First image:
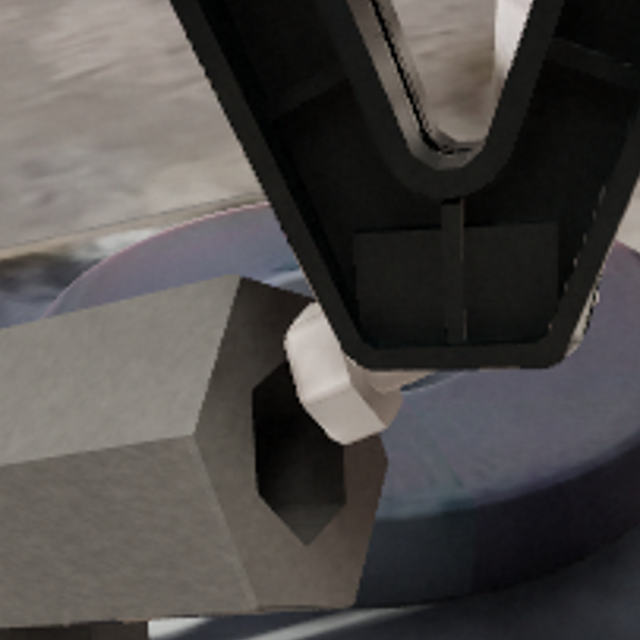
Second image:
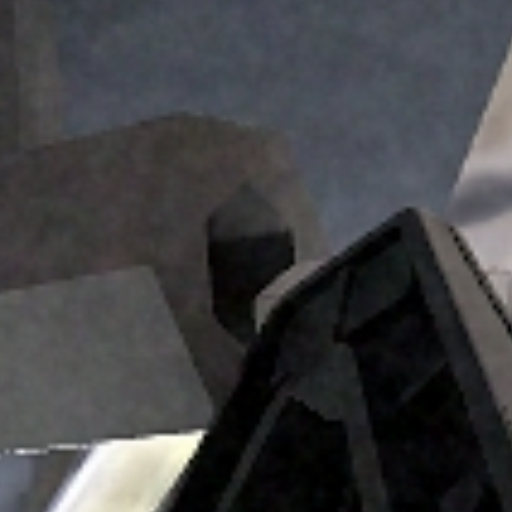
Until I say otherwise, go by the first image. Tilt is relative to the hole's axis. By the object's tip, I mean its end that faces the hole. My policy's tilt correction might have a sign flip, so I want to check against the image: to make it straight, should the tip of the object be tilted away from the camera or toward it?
The tip should be tilted away from the camera.
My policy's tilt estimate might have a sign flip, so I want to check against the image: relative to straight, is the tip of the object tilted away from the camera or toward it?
The tip is tilted toward the camera.
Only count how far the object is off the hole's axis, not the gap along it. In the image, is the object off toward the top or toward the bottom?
Top
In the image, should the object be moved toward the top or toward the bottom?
Bottom
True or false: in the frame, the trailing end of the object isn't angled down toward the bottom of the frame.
True
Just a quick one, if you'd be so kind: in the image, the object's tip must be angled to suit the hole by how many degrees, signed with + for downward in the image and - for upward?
-12°
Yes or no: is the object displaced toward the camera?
Yes
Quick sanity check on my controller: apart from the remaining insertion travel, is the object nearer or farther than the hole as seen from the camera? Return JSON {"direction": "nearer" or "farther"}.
{"direction": "nearer"}
